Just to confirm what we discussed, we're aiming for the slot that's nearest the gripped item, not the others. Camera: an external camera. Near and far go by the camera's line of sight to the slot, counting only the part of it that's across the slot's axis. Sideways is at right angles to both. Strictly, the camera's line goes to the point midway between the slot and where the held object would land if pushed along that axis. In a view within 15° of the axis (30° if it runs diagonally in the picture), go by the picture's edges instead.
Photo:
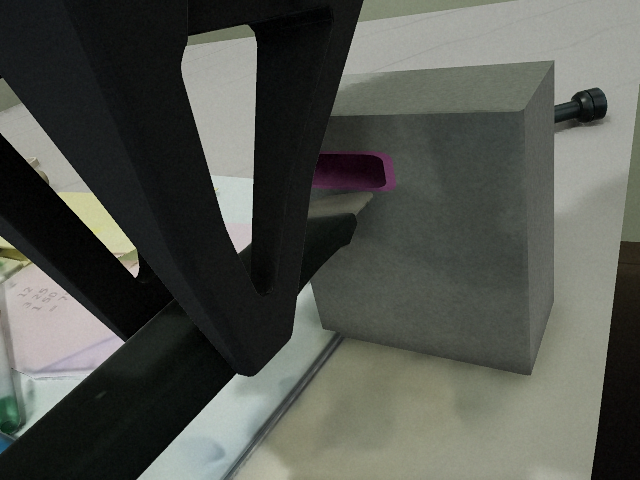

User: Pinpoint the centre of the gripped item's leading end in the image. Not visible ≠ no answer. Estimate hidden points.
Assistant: (345, 194)
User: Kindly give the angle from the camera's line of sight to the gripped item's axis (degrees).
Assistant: 39°
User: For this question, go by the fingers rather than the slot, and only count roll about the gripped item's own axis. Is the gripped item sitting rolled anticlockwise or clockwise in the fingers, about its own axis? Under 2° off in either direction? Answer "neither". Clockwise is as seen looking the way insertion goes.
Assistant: anticlockwise
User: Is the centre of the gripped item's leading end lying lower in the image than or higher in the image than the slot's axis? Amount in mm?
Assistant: lower, 6.0 mm
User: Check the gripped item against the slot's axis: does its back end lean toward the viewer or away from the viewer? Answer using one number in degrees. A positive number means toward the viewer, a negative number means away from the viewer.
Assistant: +1
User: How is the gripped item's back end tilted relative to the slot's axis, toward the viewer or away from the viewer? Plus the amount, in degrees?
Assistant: toward, 1°
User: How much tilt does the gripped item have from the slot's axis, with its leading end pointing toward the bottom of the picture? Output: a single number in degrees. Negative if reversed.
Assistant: +1
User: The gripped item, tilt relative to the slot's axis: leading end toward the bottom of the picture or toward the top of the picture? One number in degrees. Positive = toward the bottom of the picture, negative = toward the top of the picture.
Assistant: +1
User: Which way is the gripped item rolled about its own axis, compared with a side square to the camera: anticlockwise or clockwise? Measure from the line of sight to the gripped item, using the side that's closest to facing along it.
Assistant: clockwise
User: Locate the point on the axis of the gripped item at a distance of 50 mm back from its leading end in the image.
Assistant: (241, 296)
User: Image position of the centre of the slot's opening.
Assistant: (339, 170)
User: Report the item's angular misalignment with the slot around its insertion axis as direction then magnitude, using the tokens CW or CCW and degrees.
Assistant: CCW 10
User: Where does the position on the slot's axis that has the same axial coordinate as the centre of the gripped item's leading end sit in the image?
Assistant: (335, 174)
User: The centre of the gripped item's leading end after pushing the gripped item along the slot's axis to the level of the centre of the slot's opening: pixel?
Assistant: (349, 190)
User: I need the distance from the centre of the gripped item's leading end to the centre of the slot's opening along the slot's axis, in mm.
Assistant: 2.4 mm
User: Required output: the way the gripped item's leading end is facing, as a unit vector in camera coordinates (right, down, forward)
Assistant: [0.49, -0.50, 0.71]
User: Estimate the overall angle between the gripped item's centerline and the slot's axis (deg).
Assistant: 2°
